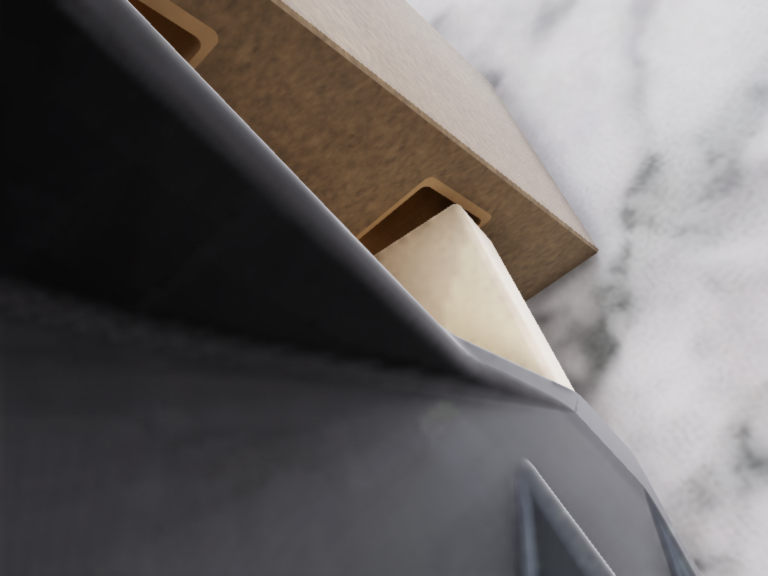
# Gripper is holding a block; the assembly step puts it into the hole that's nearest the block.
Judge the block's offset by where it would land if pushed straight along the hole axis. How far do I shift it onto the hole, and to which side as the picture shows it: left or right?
1.6 mm to the left
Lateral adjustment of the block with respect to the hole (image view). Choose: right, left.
Left
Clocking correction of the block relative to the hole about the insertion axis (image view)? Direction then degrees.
CCW 10 deg
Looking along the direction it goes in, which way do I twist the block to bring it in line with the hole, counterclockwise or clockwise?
Twist it 10° counterclockwise.
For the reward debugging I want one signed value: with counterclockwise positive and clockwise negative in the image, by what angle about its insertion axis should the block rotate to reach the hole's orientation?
10°
